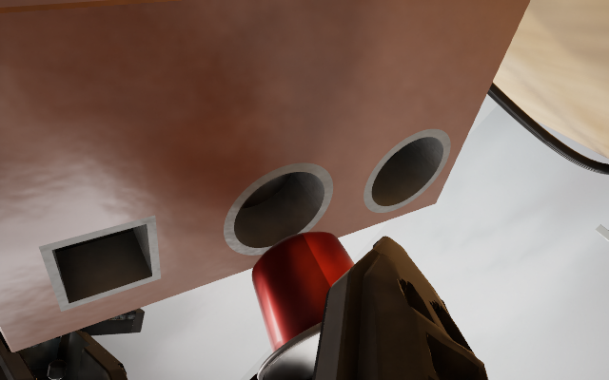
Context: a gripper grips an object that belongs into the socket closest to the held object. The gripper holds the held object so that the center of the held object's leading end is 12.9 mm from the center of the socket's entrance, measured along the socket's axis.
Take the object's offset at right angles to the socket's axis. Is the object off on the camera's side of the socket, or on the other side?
the camera's side

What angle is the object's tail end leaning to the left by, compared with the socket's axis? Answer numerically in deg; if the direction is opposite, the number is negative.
8

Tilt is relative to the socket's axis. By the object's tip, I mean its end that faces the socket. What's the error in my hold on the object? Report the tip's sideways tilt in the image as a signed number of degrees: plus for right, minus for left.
8°

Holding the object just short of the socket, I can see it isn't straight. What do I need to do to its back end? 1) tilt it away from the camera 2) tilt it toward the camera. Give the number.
2

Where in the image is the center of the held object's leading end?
(289, 246)

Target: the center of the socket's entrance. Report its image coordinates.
(281, 211)

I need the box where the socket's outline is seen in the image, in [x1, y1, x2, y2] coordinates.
[233, 171, 324, 247]

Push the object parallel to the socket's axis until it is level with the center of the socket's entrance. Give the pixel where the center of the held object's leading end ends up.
(266, 212)
